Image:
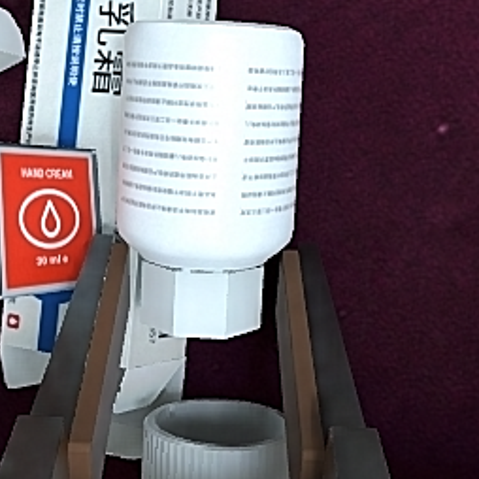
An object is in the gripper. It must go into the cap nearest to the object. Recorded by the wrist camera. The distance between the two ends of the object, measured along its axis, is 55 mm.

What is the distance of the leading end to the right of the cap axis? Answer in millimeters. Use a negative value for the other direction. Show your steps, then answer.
Leading end at (200, 317), cap at (221, 420)
Gap along the axis ≈ 19.7 mm
Pushed straight in, it lands at (195, 423)
Its miss has a component of 25.5 px to the left
Scale that way ≈ 5.26 px/mm
Offset = 25.5 / 5.26 = 4.8 mm
Answer: -4.8
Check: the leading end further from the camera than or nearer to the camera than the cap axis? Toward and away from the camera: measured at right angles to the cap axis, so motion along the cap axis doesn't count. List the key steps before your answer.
Leading end at (200, 317), cap at (221, 420)
Gap along the axis ≈ 19.7 mm
Pushed straight in, it lands at (195, 423)
Its miss has a component of 3.7 px nearer to the camera
Scale that way ≈ 1.72 px/mm
Offset = 3.7 / 1.72 = 2.2 mm
Answer: nearer
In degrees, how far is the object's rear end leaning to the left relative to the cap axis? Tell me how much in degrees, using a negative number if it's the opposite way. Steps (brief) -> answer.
Leading end at (200, 317)
50 mm back along its center line: (213, 54)
If it were straight, that would be at (213, 56)
The difference has a component of 0.6 px to the right
At about 5.27 px/mm, that's 0.6 / 5.27 = 0.1 mm
Its rear end leans asin(0.1 / 50) = 0° that way
Answer: 0
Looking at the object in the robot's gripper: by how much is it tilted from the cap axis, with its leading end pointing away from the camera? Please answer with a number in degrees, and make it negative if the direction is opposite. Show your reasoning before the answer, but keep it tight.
If it were straight, the object would be seen about 79° from end-on
It's seen about 72° from end-on
Its rear end leans 79 - 72 = 7° nearer to the camera, so its leading end points further from the camera
Answer: 7
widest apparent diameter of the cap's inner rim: 133 px
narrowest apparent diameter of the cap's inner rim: 43 px
